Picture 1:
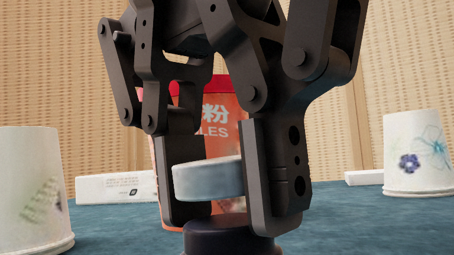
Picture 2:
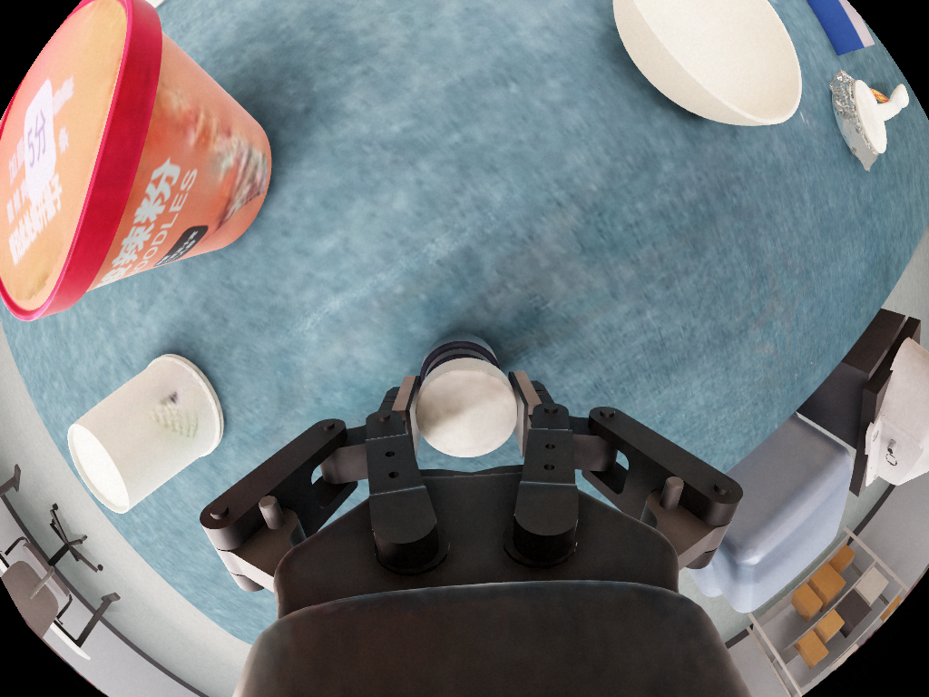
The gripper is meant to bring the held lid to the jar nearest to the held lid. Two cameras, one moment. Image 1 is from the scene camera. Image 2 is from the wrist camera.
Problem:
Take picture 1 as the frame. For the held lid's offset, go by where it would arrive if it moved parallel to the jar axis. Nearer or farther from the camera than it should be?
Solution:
nearer

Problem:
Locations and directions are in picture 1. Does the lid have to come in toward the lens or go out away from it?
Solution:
out

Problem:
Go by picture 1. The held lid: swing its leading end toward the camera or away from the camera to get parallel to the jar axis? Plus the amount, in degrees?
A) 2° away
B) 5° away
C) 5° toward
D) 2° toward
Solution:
D

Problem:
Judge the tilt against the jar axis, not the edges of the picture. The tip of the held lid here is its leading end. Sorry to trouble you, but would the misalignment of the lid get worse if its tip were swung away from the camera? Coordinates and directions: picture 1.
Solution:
Yes
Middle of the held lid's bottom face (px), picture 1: (227, 190)
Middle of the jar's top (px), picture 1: (227, 219)
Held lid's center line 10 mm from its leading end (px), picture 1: (224, 164)
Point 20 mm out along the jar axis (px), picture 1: (223, 167)
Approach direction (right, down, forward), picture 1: [0.08, 0.99, -0.09]
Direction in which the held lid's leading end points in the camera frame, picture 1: [0.14, 0.99, -0.05]
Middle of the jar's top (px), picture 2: (461, 391)
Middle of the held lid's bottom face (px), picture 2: (466, 401)
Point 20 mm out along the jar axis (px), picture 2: (463, 411)
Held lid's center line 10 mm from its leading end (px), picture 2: (466, 414)
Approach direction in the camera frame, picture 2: [-0.04, -0.28, 0.96]
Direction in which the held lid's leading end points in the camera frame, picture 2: [-0.03, -0.34, 0.94]
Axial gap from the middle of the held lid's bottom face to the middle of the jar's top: 11.1 mm
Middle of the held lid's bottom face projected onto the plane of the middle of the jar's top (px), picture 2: (465, 391)
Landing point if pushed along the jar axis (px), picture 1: (230, 219)

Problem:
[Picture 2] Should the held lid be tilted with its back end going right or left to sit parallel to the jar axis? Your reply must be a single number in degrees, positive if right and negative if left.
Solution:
1
